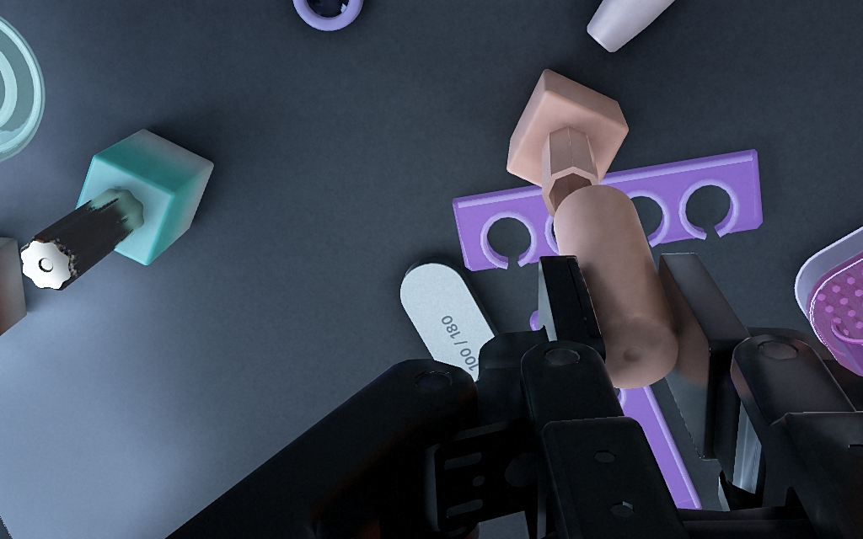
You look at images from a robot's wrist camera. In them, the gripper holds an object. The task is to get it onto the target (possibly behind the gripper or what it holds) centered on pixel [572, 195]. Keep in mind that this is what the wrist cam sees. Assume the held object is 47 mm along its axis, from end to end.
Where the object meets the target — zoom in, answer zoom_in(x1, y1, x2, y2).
zoom_in(460, 120, 710, 370)
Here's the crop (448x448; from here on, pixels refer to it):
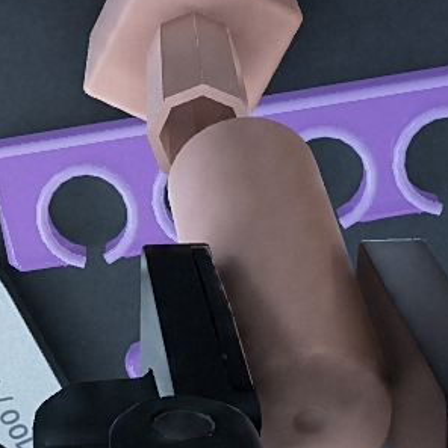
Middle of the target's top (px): (201, 136)
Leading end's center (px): (242, 183)
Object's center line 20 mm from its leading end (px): (267, 271)
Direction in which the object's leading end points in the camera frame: [0.01, -0.53, 0.85]
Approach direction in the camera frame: [0.11, -0.36, 0.93]
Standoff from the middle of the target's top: 13.6 mm
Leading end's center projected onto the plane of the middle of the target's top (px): (236, 150)

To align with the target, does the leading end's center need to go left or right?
Left

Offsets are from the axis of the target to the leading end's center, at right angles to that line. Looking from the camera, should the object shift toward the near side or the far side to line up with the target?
Near side

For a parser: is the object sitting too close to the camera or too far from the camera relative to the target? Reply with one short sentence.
It is too far from the camera.

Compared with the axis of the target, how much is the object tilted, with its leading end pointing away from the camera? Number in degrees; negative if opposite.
-12

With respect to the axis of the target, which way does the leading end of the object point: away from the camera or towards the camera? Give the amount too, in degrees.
12° towards

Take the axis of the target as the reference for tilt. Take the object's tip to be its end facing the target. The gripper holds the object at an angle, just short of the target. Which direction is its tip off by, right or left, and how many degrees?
Left, 3 degrees

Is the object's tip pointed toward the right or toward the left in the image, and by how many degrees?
Toward the left, 3°
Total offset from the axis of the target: 4.9 mm
